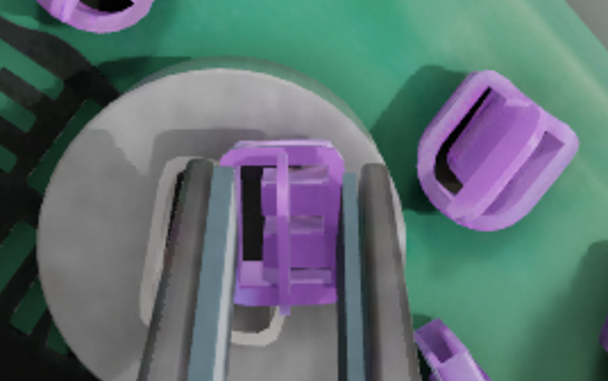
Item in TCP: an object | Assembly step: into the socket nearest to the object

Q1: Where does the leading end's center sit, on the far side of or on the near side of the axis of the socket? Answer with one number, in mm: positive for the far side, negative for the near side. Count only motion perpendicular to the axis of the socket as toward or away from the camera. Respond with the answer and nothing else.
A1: -11.8
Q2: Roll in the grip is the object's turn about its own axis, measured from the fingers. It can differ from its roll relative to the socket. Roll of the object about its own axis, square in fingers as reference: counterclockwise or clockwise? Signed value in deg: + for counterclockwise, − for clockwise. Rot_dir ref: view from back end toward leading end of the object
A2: +2.5
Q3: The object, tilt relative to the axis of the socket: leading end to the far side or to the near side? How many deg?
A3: 1.0 degrees to the near side
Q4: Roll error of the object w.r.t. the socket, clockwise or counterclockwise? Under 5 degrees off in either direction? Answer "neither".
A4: counterclockwise
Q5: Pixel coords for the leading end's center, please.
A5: (285, 204)
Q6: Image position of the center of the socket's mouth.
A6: (222, 252)
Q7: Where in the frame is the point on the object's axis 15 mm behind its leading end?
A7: (284, 235)
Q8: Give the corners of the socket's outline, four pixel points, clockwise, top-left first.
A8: (172, 165), (298, 187), (270, 337), (146, 316)
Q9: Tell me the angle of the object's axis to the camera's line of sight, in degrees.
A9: 18.8
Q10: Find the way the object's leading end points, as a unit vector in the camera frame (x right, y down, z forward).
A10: [-0.01, -0.13, 0.99]
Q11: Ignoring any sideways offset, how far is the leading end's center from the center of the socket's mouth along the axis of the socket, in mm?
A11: 3.8 mm
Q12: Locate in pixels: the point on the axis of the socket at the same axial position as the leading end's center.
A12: (220, 260)
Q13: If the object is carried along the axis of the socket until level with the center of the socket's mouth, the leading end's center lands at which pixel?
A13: (285, 198)
